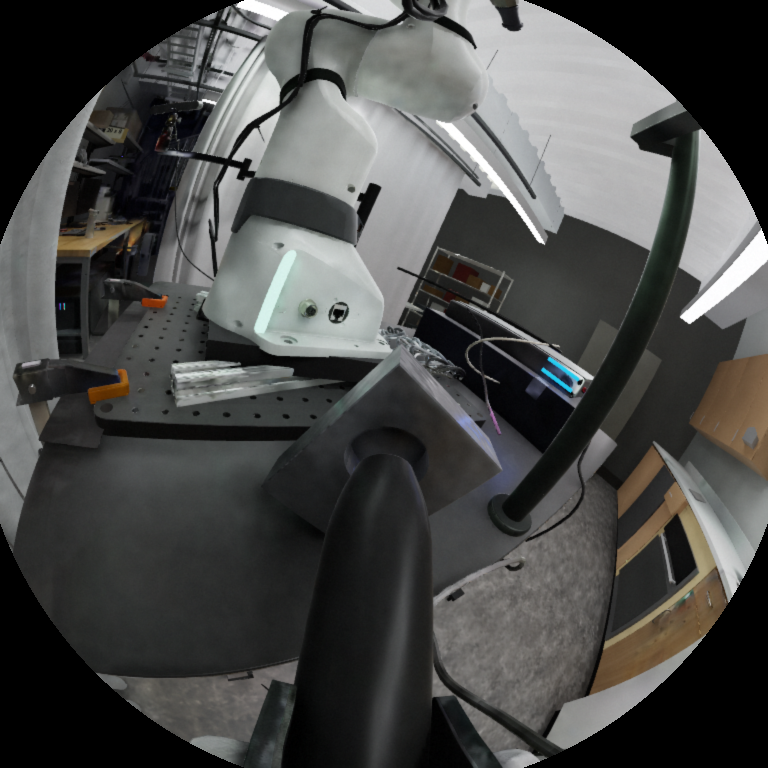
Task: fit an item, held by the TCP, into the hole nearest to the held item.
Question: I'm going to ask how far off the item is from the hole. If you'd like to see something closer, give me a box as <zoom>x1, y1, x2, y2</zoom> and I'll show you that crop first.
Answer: <zoom>180, 378, 570, 768</zoom>
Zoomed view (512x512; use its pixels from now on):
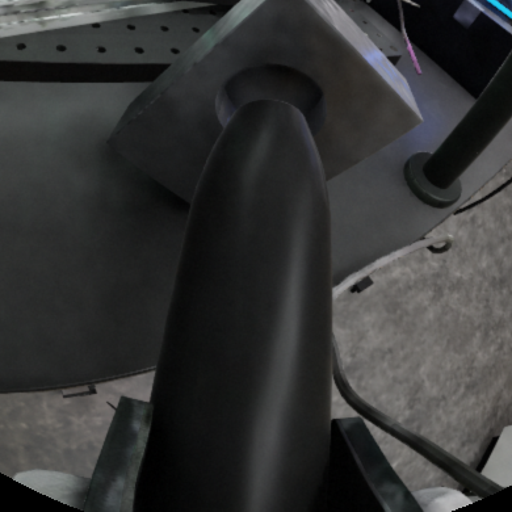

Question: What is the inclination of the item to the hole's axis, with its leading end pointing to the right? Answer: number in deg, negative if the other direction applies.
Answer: -1.0

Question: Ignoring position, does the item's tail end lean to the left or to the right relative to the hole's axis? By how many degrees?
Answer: right, 1.0°

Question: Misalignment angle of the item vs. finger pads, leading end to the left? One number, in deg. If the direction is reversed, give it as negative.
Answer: 0.6

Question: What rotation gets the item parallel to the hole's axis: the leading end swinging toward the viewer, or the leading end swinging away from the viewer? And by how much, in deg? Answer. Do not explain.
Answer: away, 9.8°

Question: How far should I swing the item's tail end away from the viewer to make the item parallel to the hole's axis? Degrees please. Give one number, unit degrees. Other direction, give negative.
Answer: -9.8

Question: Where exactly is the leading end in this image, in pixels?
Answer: (269, 121)

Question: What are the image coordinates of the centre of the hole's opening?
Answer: (270, 111)

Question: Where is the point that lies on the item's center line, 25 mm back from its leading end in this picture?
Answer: (263, 184)

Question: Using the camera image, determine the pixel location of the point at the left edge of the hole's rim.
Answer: (215, 104)

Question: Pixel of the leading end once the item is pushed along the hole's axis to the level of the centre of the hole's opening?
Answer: (270, 111)

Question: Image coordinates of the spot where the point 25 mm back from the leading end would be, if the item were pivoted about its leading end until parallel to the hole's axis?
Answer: (262, 175)
